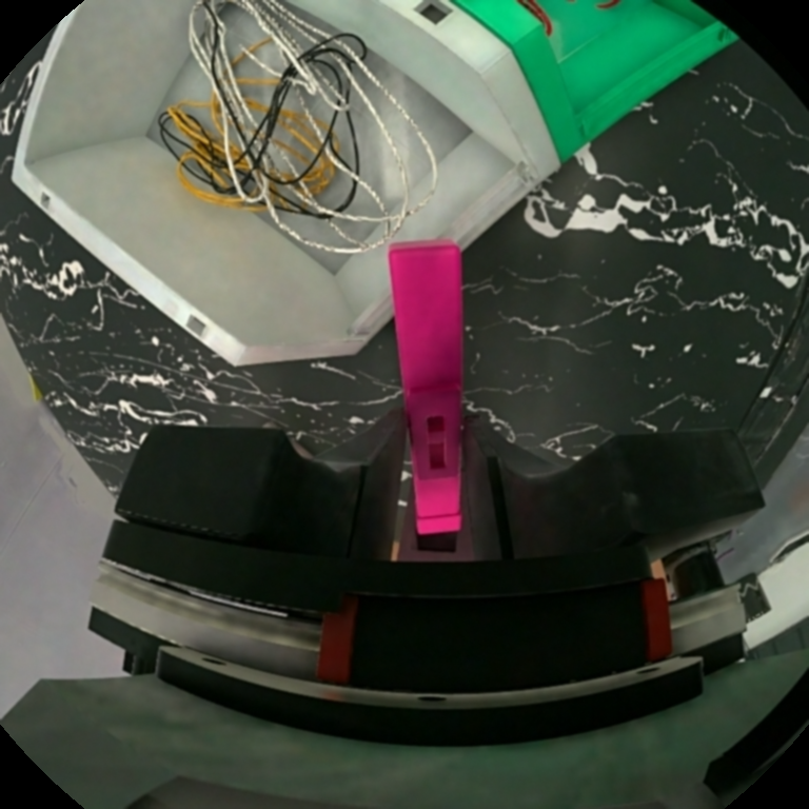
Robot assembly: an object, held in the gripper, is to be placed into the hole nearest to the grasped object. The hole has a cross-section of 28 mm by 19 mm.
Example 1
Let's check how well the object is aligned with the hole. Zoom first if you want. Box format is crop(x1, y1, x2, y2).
crop(340, 390, 510, 560)
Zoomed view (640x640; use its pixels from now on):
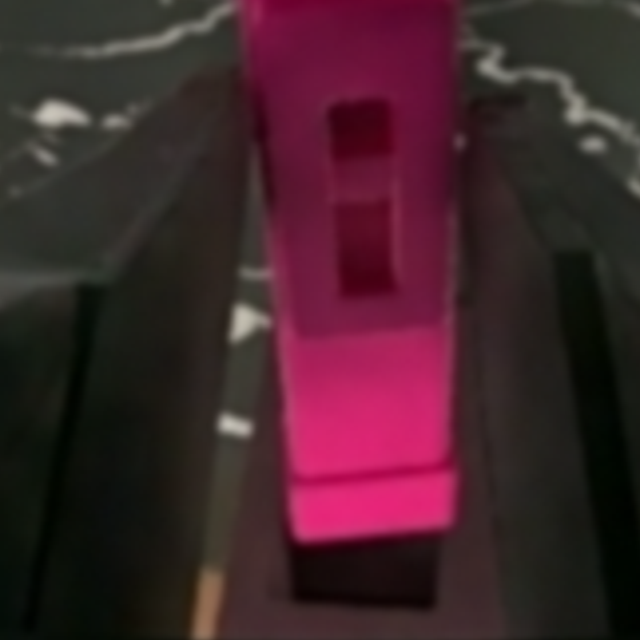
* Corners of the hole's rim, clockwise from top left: (279, 503), (444, 513), (436, 611), (263, 600)
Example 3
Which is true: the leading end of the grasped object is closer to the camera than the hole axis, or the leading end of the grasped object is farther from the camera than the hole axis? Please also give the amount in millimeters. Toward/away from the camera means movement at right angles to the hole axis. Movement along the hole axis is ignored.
0.0 mm
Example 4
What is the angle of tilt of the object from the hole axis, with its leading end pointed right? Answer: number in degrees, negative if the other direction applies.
-1
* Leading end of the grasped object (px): (370, 496)
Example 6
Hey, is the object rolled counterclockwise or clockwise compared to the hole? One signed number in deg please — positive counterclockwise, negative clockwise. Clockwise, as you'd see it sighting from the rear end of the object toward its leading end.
+11
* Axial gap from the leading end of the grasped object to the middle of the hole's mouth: 19.4 mm
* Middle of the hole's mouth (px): (355, 556)
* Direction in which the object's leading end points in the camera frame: [0.09, 0.77, 0.63]
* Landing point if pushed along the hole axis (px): (372, 555)
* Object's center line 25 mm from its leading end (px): (367, 403)
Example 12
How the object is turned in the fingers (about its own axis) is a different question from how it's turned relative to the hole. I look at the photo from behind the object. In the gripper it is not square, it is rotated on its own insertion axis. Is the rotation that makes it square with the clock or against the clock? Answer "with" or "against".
with
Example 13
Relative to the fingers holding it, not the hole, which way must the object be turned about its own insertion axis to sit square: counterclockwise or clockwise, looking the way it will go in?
Clockwise
